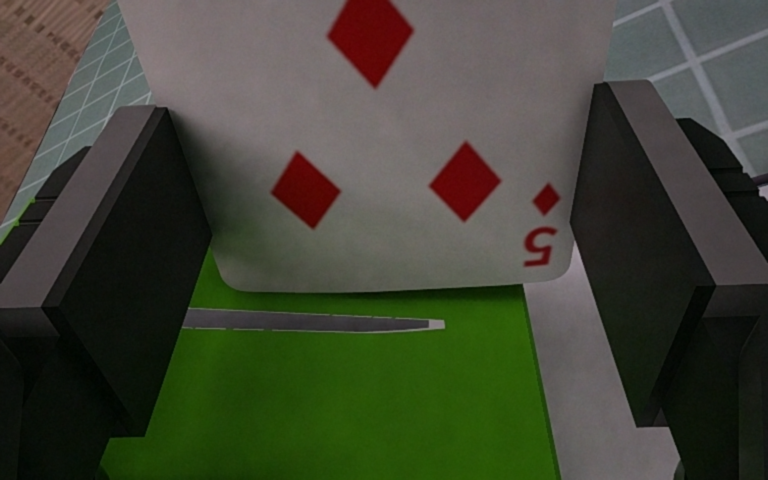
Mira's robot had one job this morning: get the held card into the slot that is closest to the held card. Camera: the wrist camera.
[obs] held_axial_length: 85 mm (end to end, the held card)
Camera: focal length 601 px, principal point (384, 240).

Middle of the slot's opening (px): (247, 320)
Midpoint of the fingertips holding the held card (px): (383, 165)
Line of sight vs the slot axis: 39.8°
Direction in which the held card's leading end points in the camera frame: [0.07, 0.74, 0.67]
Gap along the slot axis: 3 mm
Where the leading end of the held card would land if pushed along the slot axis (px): (391, 301)

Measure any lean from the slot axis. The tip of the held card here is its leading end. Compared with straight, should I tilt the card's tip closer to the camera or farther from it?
Farther from the camera.

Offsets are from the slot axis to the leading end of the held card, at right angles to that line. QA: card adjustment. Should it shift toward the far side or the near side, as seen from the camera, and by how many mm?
Near side, 3 mm

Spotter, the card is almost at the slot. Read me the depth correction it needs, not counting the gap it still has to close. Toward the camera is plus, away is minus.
+3 mm

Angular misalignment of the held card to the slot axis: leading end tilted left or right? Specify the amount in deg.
Right, 7.8°

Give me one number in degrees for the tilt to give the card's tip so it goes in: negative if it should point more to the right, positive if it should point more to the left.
+7.8°

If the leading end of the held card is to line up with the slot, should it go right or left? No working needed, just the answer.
Left

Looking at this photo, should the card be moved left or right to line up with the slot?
It should be moved left.
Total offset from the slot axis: 23 mm
